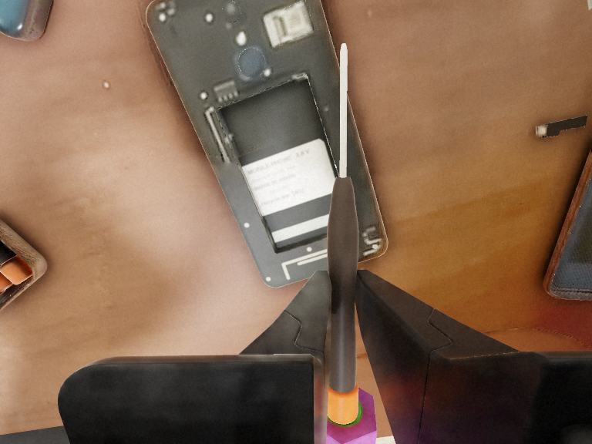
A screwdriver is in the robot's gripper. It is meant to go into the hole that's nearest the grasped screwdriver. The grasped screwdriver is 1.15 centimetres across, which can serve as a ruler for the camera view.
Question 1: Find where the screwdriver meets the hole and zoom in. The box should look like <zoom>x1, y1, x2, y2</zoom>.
<zoom>250, 274, 420, 444</zoom>
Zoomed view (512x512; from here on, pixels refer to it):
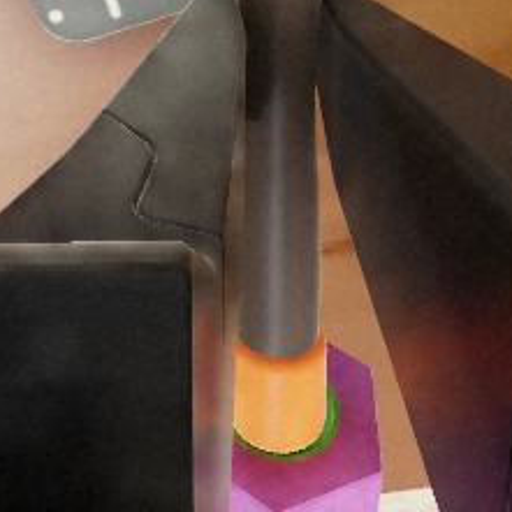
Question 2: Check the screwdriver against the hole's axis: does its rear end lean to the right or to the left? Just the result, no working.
Left
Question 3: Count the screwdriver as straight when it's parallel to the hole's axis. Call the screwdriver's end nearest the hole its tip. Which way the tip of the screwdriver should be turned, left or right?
It should be turned to the left.
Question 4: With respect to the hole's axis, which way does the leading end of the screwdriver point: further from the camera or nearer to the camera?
Nearer
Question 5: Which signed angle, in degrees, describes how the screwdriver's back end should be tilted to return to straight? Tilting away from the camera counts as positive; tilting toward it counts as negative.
-7°
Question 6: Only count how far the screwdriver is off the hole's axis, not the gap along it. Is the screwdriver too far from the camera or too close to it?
Too close to the camera, by 4.1 mm.
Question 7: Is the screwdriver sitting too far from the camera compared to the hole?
No
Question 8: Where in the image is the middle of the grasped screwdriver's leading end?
[276, 419]
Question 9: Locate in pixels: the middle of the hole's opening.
[276, 401]
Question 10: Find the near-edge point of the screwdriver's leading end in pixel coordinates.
[271, 458]
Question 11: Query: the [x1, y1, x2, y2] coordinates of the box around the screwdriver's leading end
[228, 382, 325, 459]
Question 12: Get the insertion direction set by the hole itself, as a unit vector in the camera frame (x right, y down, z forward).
[-0.03, 0.94, 0.34]
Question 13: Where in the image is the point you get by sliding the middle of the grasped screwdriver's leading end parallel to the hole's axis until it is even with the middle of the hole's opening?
[275, 431]
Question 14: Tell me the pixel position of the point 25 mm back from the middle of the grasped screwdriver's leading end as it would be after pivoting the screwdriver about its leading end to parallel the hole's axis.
[294, 254]
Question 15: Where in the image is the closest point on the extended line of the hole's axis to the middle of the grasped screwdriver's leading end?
[277, 389]
